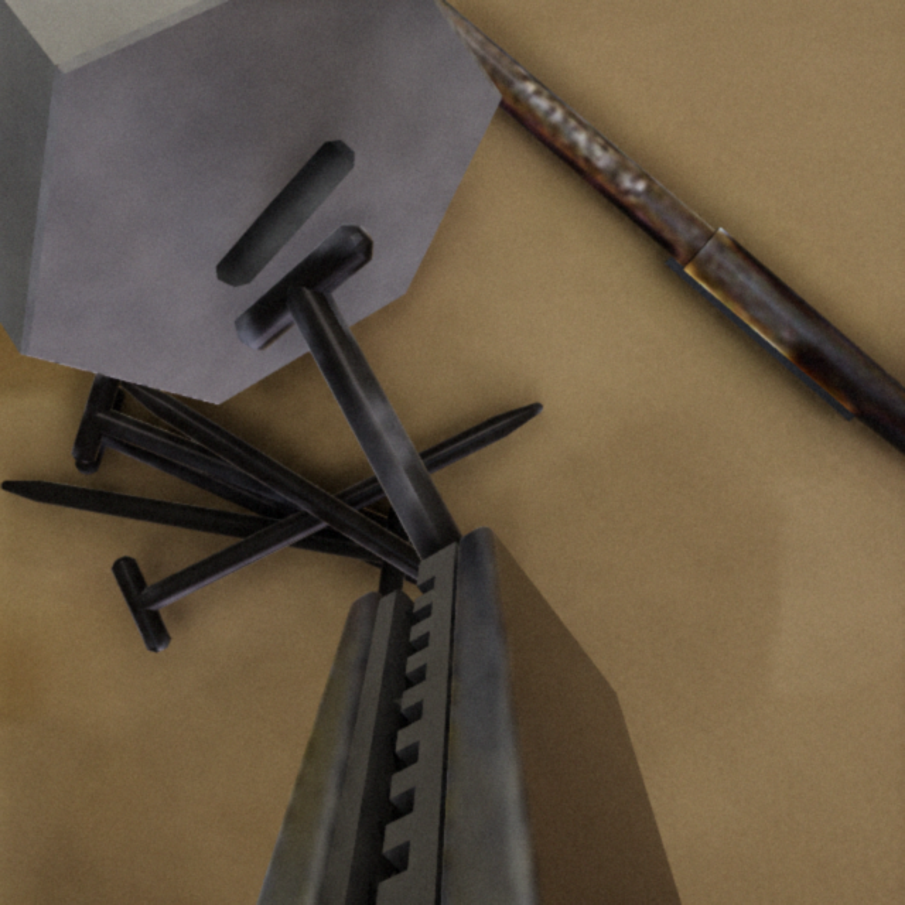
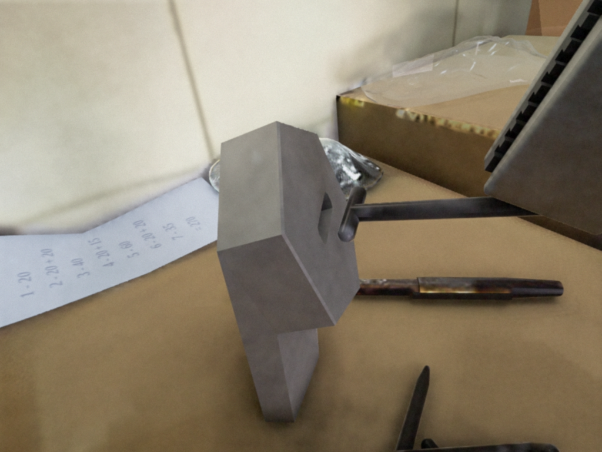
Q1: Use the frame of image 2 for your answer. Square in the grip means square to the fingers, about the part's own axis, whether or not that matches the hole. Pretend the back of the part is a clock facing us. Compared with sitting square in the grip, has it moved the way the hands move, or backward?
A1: It has moved backward, 10°.
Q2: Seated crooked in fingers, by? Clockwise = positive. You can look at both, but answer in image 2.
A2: -10°
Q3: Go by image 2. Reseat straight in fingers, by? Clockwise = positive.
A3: +10°
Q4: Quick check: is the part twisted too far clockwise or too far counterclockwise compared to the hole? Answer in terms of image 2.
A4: counterclockwise
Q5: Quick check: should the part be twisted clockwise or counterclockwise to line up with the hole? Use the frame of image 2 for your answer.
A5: clockwise
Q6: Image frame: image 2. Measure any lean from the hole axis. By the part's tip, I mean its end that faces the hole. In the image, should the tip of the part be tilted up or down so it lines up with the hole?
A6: down
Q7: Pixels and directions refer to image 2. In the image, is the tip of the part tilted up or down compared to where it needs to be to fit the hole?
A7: up
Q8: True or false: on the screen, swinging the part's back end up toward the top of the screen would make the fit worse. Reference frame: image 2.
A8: False
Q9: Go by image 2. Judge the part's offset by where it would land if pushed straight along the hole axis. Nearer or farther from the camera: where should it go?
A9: farther
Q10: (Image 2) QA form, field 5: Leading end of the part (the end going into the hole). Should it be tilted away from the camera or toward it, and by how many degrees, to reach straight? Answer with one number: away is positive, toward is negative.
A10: -7°
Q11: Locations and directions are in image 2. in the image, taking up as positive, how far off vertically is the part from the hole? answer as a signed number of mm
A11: -0.6 mm
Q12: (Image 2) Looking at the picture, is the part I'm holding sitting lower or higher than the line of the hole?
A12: lower
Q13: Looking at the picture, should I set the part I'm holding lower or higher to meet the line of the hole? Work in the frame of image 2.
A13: higher
